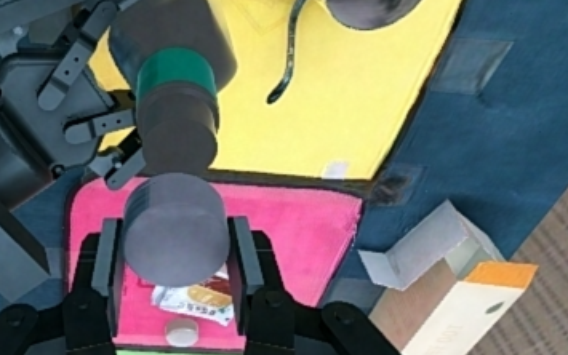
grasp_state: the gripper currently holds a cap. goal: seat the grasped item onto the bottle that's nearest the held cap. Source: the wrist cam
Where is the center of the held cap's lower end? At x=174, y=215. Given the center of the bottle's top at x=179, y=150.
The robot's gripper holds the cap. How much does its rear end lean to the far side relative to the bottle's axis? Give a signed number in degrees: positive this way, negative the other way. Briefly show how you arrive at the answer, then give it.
Leading end at x=174, y=215
20 mm back along its center line: x=175, y=249
If it were straight, that would be at x=176, y=254
The difference has a component of 4.8 px to the near side
At about 1.91 px/mm, that's 4.8 / 1.91 = 2.5 mm
Its rear end leans asin(2.5 / 20) = 7° that way, so its leading end points to the far side
Final answer: -7
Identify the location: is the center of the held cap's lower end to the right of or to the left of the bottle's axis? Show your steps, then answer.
Leading end at x=174, y=215, bottle at x=179, y=150
Gap along the axis ≈ 27.8 mm
Pushed straight on, it lands at x=171, y=169
Its miss has a component of 9.2 px left
Scale that way ≈ 2.38 px/mm
Offset = 9.2 / 2.38 = 3.9 mm
Final answer: Left
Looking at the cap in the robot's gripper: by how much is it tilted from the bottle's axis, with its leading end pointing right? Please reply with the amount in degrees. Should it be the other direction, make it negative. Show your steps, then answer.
Leading end at x=174, y=215
20 mm back along its center line: x=175, y=249
If it were straight, that would be at x=176, y=254
The difference has a component of 0.6 px left
At about 2.83 px/mm, that's 0.6 / 2.83 = 0.2 mm
Its rear end leans asin(0.2 / 20) = 1° that way, so its leading end points right
Final answer: 1
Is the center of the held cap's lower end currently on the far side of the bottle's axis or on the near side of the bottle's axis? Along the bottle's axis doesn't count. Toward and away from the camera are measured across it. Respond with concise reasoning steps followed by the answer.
Leading end at x=174, y=215, bottle at x=179, y=150
Gap along the axis ≈ 27.8 mm
Pushed straight on, it lands at x=171, y=169
Its miss has a component of 18.8 px to the far side
Scale that way ≈ 1.86 px/mm
Offset = 18.8 / 1.86 = 10.1 mm
Final answer: Far side
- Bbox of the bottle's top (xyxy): [141, 118, 217, 179]
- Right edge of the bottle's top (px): x=217, y=147
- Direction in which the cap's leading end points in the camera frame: [0.01, -0.51, 0.86]
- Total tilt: 7°
